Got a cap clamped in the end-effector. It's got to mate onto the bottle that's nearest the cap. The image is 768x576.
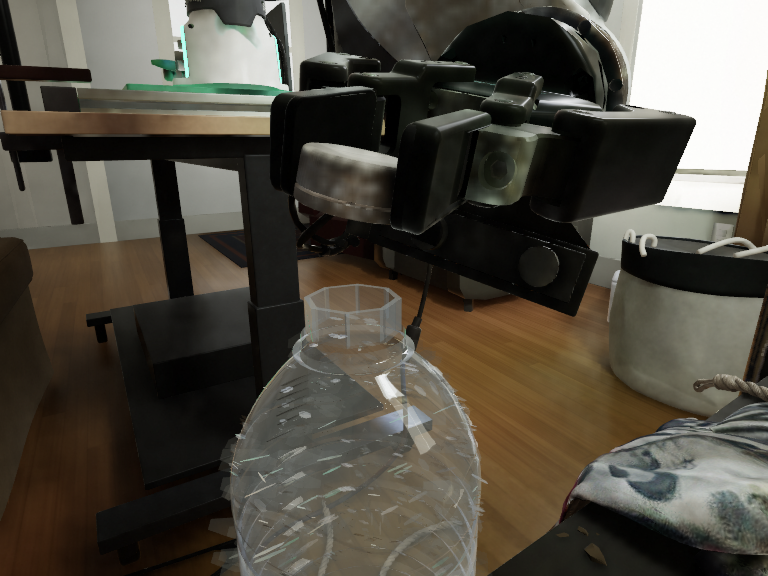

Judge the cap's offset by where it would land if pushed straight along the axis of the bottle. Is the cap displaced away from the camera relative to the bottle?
Yes
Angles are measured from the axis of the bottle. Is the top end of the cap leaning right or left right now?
Right
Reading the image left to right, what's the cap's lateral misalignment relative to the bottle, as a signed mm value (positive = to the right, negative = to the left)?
+1.0 mm
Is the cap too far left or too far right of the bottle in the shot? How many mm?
Right, 1.0 mm
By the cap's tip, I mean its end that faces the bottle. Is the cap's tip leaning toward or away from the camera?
It's leaning away from the camera.
